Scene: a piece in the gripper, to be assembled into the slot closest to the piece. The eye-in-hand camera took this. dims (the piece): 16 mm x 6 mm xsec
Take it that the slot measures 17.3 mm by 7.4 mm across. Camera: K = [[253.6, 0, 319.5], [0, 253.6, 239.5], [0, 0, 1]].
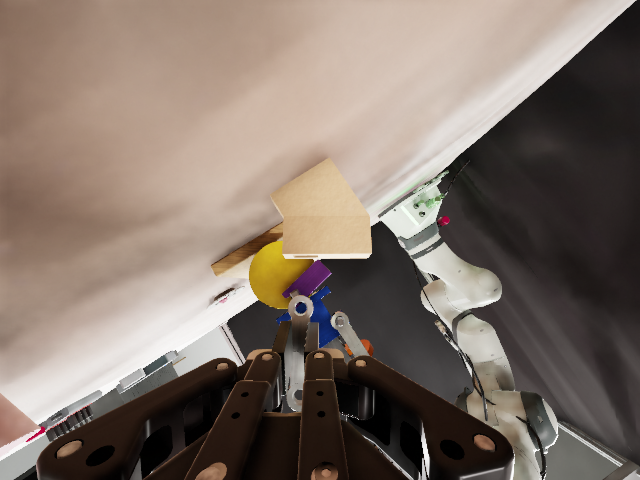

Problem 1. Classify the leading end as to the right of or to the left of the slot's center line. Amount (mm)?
3 mm left

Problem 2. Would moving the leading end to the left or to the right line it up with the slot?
Right

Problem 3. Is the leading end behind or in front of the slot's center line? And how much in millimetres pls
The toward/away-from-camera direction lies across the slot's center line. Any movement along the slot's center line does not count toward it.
Unclear from this view: somewhere between 10 mm in front and 4 mm behind. A closer look or another angle would help.

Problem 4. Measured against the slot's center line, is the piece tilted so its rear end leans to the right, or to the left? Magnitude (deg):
0°

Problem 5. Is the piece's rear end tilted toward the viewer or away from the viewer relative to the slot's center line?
Away

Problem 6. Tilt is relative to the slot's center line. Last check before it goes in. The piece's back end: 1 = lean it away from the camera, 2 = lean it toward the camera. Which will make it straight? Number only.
2

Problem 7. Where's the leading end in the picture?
(301, 295)

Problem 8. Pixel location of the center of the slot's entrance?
(305, 256)

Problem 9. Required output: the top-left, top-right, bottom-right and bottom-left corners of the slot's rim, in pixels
(292, 255), (318, 255), (318, 257), (294, 257)

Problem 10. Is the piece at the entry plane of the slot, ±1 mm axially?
No

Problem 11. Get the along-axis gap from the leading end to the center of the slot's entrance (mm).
27

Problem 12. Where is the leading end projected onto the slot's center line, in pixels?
(305, 295)

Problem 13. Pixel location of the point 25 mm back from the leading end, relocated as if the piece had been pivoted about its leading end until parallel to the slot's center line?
(300, 336)

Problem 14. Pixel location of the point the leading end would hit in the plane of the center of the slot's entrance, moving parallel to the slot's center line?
(301, 255)
